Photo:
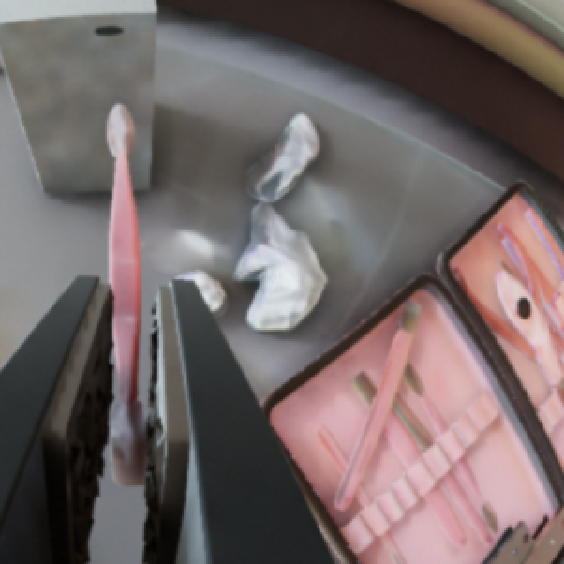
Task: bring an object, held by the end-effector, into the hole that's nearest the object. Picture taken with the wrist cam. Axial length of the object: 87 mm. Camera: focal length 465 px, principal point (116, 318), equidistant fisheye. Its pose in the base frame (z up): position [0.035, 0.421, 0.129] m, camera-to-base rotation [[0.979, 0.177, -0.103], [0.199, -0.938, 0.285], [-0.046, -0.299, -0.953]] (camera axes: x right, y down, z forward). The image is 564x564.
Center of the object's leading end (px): (119, 106)
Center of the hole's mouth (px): (108, 31)
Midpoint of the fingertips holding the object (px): (132, 349)
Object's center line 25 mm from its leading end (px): (122, 187)
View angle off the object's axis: 46 deg
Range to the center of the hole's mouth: 13.3 cm
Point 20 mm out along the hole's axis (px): (109, 78)
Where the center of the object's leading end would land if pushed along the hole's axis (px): (117, 49)
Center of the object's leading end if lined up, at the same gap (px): (109, 87)
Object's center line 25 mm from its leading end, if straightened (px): (120, 187)

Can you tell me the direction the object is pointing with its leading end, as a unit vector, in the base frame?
[-0.23, 0.97, -0.01]

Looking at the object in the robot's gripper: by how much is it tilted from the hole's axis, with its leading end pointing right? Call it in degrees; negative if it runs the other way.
-1

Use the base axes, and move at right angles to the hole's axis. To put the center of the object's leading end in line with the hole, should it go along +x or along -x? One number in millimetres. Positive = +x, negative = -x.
-2

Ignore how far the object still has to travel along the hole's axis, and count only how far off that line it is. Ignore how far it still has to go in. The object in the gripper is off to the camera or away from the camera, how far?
Away from the camera, 7 mm.

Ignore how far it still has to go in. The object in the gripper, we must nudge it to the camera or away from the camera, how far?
To the camera, 7 mm.

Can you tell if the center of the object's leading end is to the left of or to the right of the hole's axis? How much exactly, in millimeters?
2 mm right

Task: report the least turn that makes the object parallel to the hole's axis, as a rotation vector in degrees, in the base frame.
[0, 0, -1]
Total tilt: 1 deg
